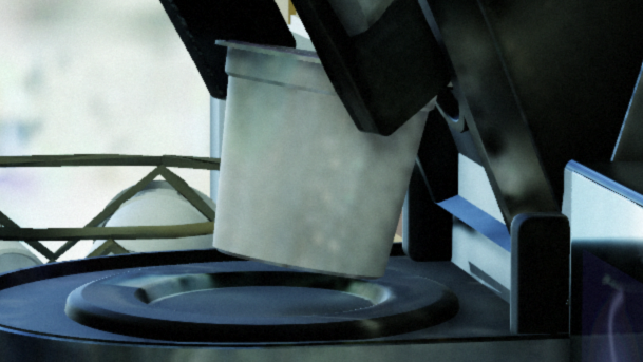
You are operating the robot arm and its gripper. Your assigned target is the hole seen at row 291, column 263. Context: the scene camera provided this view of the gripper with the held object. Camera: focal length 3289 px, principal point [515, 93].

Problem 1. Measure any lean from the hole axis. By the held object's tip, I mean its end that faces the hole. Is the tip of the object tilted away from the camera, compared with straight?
No
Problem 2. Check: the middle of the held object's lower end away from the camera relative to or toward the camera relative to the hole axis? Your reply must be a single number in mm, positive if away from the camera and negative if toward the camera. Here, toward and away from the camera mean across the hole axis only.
-13
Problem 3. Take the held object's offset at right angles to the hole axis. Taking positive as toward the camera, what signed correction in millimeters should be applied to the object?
-13 mm
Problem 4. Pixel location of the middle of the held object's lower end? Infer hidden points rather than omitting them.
[297, 264]
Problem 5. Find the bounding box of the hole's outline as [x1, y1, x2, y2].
[137, 270, 388, 314]
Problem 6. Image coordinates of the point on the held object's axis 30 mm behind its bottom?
[322, 124]
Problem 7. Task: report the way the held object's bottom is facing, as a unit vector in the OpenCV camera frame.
[-0.18, 0.98, 0.01]
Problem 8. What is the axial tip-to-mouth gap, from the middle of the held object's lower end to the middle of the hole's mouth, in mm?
8 mm
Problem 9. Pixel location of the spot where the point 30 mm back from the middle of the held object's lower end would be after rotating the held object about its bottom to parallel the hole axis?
[298, 123]
